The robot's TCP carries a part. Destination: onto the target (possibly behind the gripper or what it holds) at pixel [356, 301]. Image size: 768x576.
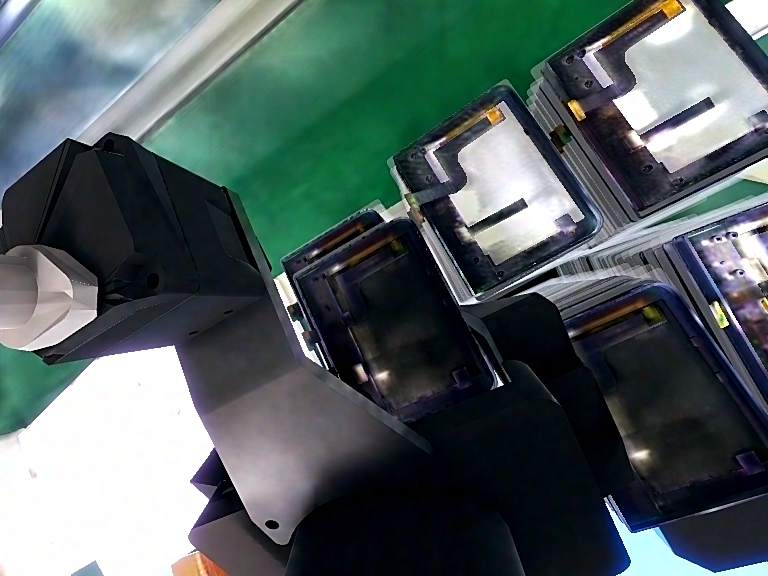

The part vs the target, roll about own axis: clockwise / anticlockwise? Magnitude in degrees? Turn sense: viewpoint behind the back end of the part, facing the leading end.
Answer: clockwise, 0.1 degrees
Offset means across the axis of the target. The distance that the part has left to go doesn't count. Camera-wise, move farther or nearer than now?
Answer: Farther
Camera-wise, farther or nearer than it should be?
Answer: Nearer
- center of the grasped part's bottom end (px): (390, 327)
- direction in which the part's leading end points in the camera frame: [0.24, 0.03, 0.97]
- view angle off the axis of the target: 20.4 degrees
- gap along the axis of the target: 18.3 mm
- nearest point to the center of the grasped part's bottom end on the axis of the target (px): (347, 301)
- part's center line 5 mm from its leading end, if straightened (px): (389, 327)
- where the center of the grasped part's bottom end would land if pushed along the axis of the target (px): (396, 324)
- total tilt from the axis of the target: 0.7 degrees
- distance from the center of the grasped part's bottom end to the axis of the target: 35.1 mm
